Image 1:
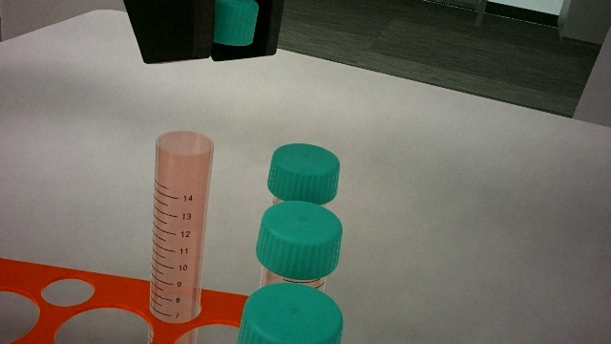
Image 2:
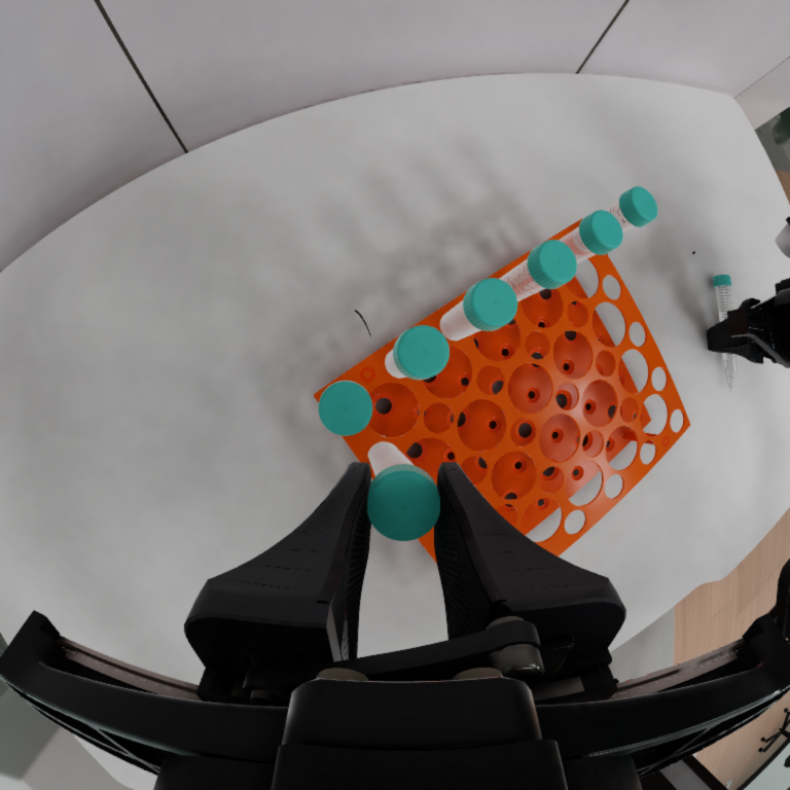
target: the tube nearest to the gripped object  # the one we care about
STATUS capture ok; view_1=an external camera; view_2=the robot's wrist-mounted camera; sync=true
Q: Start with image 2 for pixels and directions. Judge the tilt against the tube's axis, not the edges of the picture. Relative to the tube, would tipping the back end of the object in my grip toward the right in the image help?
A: Yes
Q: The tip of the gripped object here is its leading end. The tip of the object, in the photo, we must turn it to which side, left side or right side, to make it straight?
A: left
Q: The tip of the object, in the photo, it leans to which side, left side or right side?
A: right
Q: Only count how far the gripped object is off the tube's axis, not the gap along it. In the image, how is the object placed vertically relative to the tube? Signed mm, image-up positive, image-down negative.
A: +4 mm
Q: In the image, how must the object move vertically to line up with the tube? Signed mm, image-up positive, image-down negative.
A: -4 mm
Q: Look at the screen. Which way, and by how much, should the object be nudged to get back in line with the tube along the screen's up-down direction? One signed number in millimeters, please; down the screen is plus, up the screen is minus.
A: +4 mm
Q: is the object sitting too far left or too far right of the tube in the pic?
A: too far left
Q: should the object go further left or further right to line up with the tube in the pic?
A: further right
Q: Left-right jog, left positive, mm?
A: -4 mm
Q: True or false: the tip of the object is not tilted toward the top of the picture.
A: True
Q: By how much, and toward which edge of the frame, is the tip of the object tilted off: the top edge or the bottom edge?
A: 3° toward the bottom edge
